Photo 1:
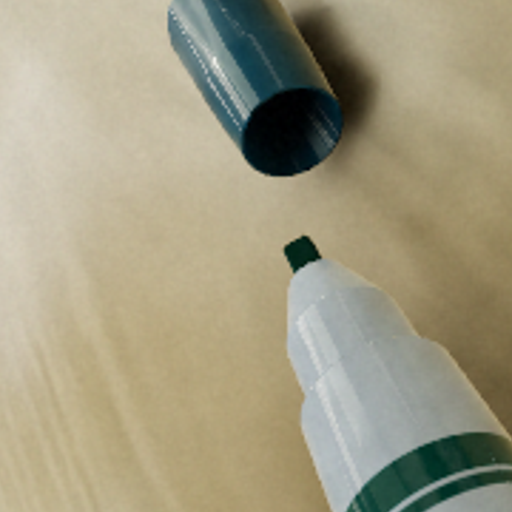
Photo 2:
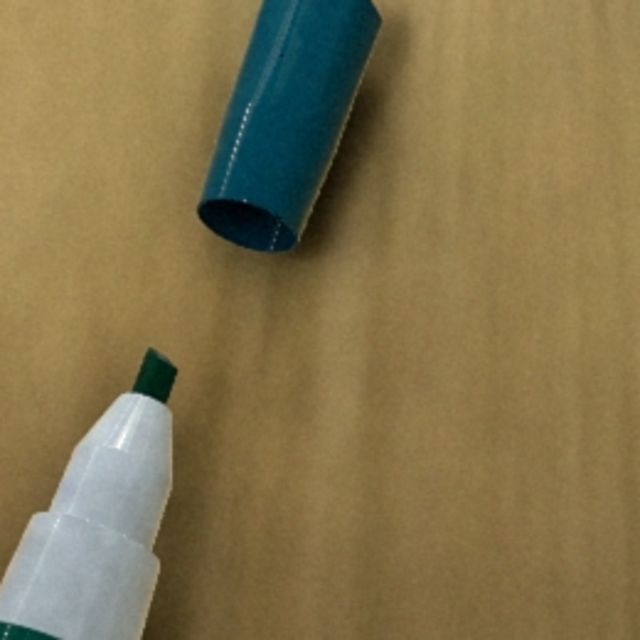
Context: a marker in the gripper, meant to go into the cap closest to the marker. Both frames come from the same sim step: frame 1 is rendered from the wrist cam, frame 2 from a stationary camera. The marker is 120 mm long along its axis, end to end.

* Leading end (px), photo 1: (298, 245)
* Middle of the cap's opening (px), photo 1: (292, 132)
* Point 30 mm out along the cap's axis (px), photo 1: (383, 280)
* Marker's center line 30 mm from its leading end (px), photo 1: (404, 444)
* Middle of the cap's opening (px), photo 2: (246, 225)
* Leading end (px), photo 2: (163, 349)
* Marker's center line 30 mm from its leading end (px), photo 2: (75, 588)
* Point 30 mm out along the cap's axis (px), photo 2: (171, 440)
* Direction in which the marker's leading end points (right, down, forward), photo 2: [0.33, -0.80, 0.50]
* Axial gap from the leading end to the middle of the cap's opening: 21 mm
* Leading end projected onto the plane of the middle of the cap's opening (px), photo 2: (217, 199)
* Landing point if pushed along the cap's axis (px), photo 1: (243, 143)
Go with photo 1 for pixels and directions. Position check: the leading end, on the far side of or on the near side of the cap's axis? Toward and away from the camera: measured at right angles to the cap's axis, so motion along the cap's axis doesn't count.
Near side
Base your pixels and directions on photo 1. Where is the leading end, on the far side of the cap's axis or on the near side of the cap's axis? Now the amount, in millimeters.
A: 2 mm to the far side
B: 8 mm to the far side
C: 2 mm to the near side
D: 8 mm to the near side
C
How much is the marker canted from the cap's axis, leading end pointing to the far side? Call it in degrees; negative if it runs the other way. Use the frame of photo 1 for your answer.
1
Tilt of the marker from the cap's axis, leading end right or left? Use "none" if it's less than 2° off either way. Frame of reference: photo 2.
none
